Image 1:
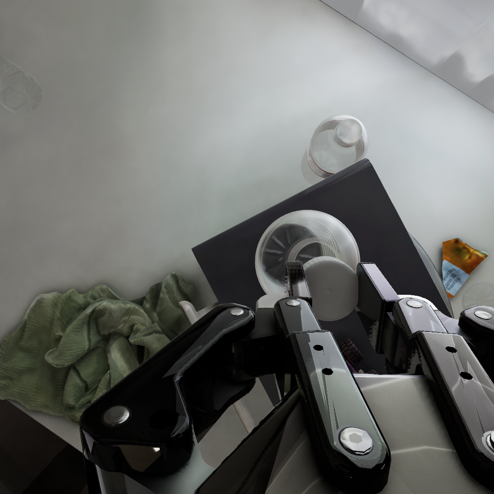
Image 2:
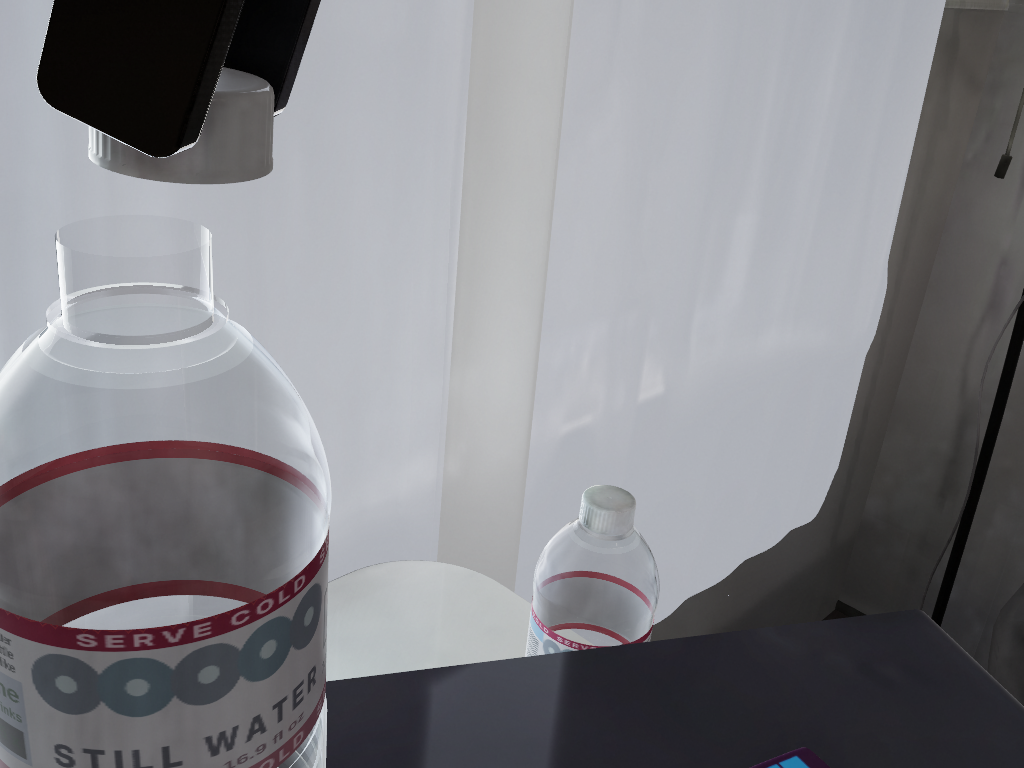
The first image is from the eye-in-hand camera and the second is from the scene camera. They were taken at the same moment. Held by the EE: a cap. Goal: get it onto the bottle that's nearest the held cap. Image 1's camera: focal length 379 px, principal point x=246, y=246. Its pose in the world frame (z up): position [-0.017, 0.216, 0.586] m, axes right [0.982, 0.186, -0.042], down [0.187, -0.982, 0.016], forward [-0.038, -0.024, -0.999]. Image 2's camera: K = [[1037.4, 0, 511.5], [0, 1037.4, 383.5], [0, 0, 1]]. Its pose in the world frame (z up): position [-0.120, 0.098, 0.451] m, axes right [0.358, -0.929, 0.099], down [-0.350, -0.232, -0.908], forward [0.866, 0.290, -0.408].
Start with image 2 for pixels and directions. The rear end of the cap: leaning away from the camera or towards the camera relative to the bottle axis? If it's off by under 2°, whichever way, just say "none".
none

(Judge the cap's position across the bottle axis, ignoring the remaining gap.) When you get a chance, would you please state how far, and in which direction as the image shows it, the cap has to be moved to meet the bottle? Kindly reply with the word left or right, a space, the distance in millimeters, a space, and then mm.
left 7.6 mm

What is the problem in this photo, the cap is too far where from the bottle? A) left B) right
B

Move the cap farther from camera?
Yes

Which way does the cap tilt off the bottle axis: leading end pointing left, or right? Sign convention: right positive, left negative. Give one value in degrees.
-2

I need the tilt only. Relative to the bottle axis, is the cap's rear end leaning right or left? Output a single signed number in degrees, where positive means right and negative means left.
2
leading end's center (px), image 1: x=324, y=285
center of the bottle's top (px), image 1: x=314, y=264
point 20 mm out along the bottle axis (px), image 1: x=320, y=267
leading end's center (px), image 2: x=182, y=159
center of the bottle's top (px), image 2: x=139, y=308
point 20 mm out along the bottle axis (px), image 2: x=133, y=190
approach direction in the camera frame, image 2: [-0.10, 0.91, 0.41]
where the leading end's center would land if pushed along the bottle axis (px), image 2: x=187, y=313
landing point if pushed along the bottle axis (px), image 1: x=316, y=280

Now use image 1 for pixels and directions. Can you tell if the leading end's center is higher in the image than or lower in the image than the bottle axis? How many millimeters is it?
8.1 mm lower

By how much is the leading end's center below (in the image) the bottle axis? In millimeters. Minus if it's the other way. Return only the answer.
8.1
